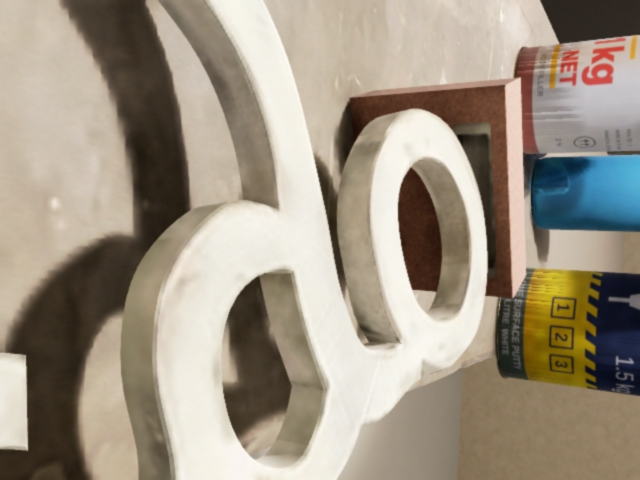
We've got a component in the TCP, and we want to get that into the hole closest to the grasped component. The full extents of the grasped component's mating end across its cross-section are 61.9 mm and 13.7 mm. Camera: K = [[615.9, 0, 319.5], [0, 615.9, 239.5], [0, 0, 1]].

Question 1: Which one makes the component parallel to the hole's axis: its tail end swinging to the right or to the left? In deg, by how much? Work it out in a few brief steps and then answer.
Leading end at (465,193)
50 mm back along its center line: (414,238)
If it were straight, that would be at (427,227)
The difference has a component of 13.3 px to the left
At about 2.54 px/mm, that's 13.3 / 2.54 = 5.2 mm
Its tail end leans asin(5.2 / 50) = 6° that way, so its leading end points to the right
Answer: Right, 6°

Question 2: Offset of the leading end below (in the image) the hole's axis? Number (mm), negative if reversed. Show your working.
Leading end at (465,193), hole at (475,203)
Gap along the axis ≈ 6.5 mm
Pushed straight in, it lands at (469,189)
Its miss has a component of 12.4 px toward the top of the picture
Scale that way ≈ 2.13 px/mm
Offset = 12.4 / 2.13 = 5.8 mm
Answer: -5.8

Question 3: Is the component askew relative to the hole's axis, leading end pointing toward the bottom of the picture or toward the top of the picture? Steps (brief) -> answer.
Leading end at (465,193)
50 mm back along its center line: (414,238)
If it were straight, that would be at (427,227)
The difference has a component of 13.4 px toward the bottom of the picture
At about 2.47 px/mm, that's 13.4 / 2.47 = 5.4 mm
Its tail end leans asin(5.4 / 50) = 6° that way, so its leading end points toward the top of the picture
Answer: Up

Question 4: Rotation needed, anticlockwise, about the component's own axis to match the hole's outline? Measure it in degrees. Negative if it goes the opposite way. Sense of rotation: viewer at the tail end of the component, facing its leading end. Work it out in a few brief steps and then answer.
Across its leading end, its midline runs from (459,169) to (471,216)
Matched to the hole, that would run from (463,169) to (467,216)
So it's rolled about 10° anticlockwise
Answer: -10
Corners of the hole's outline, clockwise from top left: (455,134), (488,133), (494,268), (463,266)
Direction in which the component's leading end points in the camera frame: [0.56, -0.40, 0.72]
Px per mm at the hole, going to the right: 2.2
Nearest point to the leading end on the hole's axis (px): (471,206)
